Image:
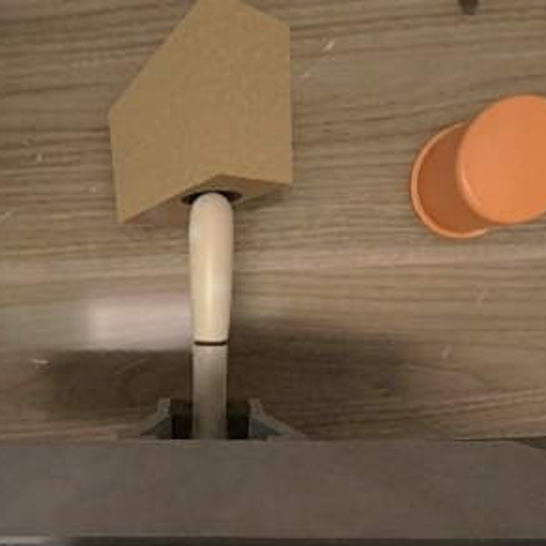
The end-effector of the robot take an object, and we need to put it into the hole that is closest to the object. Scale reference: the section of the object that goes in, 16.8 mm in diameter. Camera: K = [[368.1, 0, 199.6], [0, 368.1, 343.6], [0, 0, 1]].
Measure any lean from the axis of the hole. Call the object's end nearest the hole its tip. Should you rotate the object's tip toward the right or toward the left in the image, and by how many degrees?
Toward the left, 4°
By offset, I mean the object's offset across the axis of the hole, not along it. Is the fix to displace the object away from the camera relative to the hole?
Yes
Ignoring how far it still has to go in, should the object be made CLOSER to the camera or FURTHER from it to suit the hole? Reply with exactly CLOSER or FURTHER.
FURTHER
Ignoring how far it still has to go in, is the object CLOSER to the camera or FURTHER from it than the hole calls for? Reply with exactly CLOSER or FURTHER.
CLOSER
